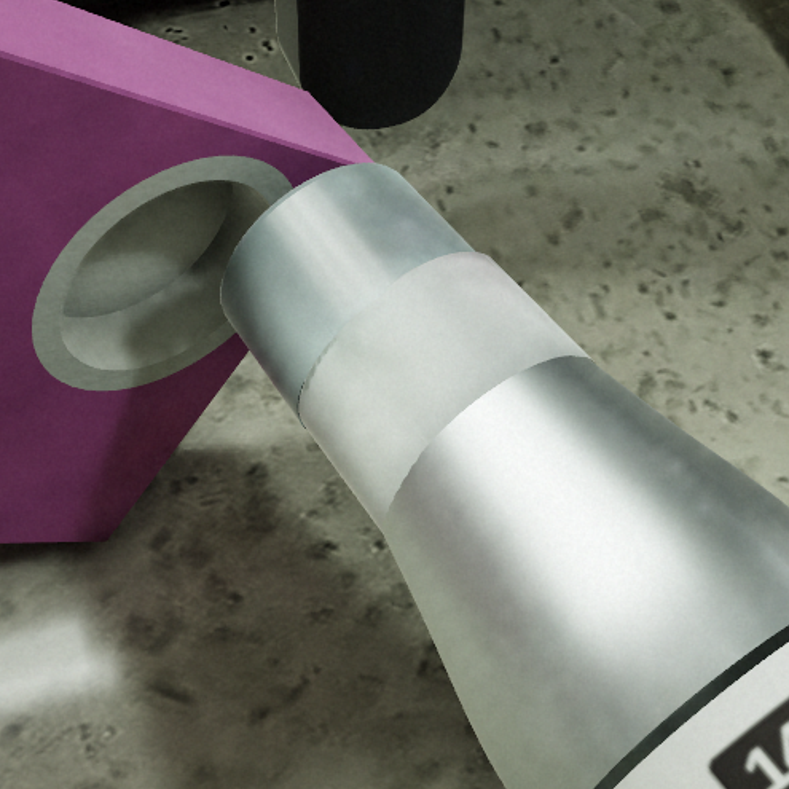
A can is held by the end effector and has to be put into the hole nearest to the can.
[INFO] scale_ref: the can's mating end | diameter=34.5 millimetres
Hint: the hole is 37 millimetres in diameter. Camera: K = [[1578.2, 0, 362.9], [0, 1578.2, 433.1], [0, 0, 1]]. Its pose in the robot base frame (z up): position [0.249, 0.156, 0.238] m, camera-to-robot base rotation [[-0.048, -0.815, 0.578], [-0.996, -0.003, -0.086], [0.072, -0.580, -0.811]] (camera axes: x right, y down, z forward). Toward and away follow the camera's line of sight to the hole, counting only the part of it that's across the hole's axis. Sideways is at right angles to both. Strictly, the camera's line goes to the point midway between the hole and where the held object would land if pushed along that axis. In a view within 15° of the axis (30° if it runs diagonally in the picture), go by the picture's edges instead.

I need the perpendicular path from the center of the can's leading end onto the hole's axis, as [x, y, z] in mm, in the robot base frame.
[-10.3, 16.3, -4.0]
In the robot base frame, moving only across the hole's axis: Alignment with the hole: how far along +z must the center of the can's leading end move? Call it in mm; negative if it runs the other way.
-4.0
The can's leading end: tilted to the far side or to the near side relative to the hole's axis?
Near side
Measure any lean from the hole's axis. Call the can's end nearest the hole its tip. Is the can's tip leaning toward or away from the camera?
It's leaning toward the camera.
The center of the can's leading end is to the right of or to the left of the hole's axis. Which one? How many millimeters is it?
Right, 19.1 mm
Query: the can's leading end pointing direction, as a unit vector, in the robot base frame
[0.84, 0.54, 0.06]
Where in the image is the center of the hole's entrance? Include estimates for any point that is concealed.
[171, 278]
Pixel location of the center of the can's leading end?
[311, 244]
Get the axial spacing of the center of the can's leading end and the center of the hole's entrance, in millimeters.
8.0 mm
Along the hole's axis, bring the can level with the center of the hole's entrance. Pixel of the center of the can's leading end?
[281, 210]
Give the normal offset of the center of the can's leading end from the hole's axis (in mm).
19.7 mm
